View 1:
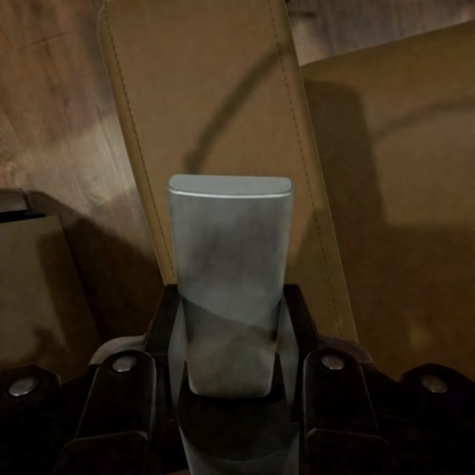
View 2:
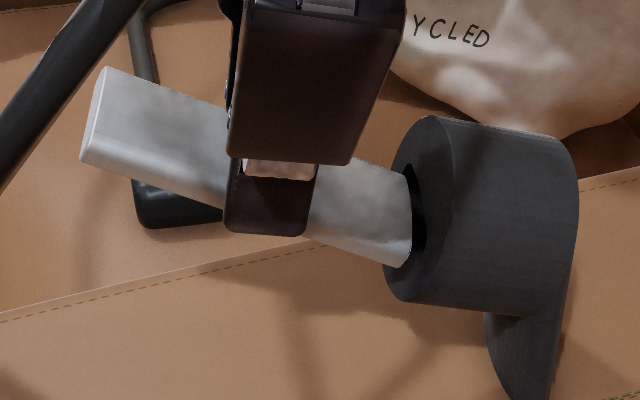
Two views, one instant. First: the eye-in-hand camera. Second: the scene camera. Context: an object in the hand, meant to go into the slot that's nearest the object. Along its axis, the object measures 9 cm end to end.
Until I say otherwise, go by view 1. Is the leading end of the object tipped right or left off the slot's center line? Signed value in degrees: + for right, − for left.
-4
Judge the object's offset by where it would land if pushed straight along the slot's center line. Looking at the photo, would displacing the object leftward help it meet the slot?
No
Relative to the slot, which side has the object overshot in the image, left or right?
Left
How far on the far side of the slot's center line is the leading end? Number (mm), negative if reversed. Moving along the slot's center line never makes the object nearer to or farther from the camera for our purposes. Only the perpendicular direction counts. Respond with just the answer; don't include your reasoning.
0.9
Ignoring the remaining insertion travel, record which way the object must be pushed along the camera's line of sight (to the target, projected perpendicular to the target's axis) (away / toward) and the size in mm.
Toward, 0.9 mm
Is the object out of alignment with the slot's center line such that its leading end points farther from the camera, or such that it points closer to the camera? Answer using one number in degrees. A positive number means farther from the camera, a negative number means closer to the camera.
9
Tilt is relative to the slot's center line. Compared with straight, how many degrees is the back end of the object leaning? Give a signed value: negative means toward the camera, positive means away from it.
-9°
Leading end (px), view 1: [230, 388]
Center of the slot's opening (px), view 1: [242, 394]
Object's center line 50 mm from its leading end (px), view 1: [230, 299]
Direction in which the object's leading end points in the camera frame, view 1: [-0.01, 0.80, 0.60]
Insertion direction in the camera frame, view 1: [0.08, 0.88, 0.46]
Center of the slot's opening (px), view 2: [414, 207]
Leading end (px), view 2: [404, 218]
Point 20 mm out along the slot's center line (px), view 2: [347, 197]
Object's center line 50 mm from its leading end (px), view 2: [238, 159]
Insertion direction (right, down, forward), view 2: [0.95, 0.14, 0.29]
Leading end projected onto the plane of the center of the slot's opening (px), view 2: [416, 220]
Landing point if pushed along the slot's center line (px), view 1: [231, 394]
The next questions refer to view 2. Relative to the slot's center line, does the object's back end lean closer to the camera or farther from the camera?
Closer
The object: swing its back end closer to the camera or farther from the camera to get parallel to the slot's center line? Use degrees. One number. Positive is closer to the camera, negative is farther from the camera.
-2
